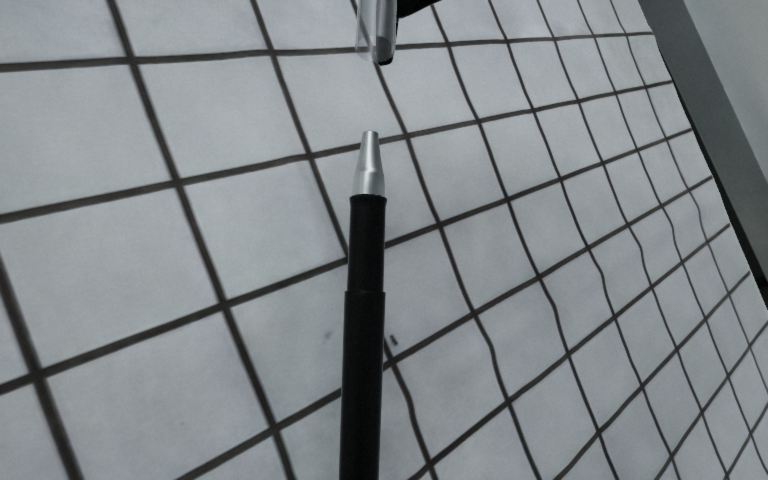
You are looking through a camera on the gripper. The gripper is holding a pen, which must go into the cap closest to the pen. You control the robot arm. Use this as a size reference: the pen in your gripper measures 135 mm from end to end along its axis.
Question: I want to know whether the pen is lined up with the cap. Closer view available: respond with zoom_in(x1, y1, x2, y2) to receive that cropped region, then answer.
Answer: zoom_in(200, 0, 510, 310)
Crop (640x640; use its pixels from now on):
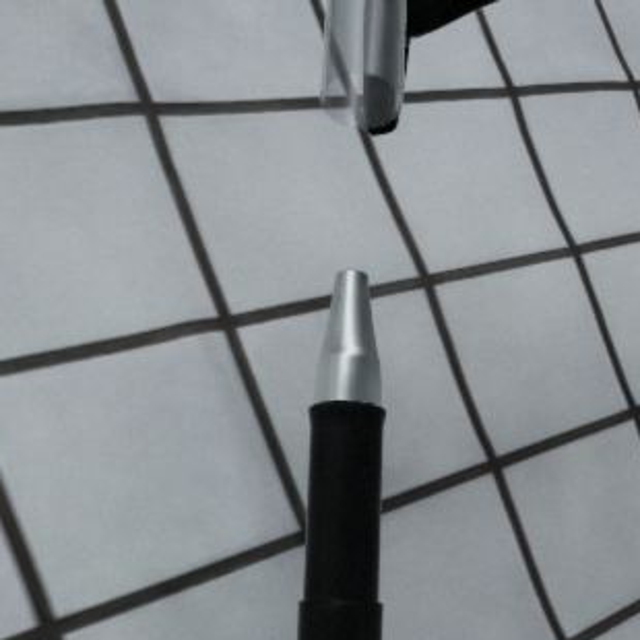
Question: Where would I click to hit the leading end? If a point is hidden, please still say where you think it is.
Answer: [351, 272]
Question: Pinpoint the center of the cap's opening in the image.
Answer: [361, 101]
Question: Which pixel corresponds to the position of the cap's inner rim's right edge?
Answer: [399, 104]
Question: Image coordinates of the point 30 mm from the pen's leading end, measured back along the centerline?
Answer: [343, 540]
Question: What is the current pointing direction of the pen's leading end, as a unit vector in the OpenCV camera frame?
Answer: [0.03, -1.00, 0.07]
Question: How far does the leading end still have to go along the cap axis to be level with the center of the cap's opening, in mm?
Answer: 22 mm
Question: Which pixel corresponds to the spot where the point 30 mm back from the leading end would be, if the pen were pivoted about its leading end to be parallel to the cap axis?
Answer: [338, 528]
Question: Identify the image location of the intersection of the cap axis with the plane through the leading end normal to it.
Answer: [352, 264]
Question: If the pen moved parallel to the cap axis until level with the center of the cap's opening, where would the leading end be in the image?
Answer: [360, 111]
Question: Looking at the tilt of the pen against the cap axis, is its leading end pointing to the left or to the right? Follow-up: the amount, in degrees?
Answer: left, 1°
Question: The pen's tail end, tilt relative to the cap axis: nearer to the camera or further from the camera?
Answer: further
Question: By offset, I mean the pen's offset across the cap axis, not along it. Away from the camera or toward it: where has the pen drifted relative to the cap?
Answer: Away from it
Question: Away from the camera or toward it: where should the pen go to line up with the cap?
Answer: Toward it
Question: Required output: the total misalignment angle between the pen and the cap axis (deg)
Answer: 15°
